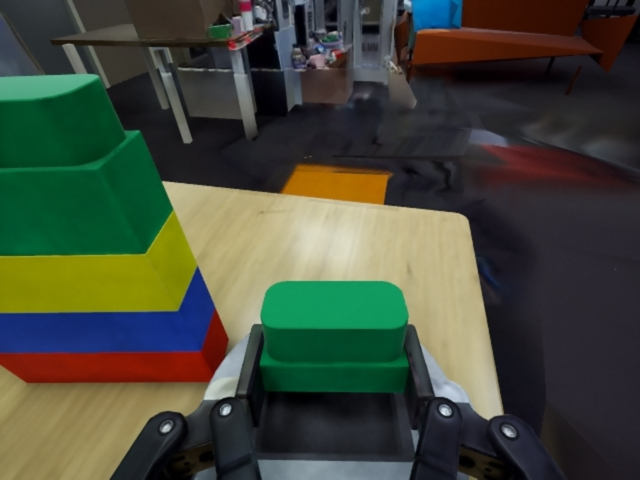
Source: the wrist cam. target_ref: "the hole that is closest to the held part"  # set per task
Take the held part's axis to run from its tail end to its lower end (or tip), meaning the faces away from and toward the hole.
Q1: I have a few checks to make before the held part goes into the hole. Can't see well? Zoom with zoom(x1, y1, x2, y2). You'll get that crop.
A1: zoom(220, 190, 510, 480)
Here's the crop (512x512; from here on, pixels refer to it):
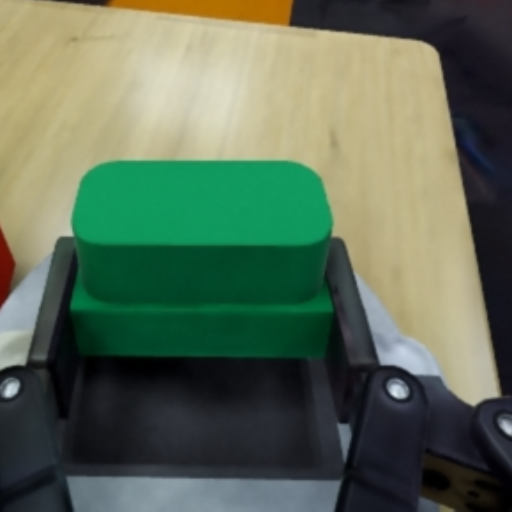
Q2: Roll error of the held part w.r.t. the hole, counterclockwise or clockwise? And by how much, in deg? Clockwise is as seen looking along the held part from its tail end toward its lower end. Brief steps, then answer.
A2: Across its lower end, its midline runs from [87, 302] to [316, 304]
Matched to the hole, that would run from [87, 302] to [316, 303]
So it's rolled about 0°
So: 0 degrees
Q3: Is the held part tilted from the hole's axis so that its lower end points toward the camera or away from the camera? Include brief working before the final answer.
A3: Lower end at [200, 303]
30 mm back along its center line: [200, 226]
If it were straight, that would be at [200, 241]
The difference has a component of 16.0 px away from the camera
At about 3.55 px/mm, that's 16.0 / 3.55 = 4.5 mm
Its tail end leans asin(4.5 / 30) = 9° that way, so its lower end points toward the camera
So: Toward
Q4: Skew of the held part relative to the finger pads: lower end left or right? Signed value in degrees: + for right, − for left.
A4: 0
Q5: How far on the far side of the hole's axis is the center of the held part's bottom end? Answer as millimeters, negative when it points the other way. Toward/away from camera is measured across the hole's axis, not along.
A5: 17.1
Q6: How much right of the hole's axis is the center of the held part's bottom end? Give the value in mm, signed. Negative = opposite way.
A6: 3.4
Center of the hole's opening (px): [190, 391]
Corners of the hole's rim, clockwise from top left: [80, 329], [303, 330], [324, 467], [59, 463]
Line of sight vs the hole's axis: 20 degrees
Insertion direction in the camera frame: [0.03, 0.75, 0.66]
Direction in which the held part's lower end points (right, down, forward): [0.03, 0.84, 0.54]
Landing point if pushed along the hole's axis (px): [201, 329]
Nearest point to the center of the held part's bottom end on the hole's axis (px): [189, 368]
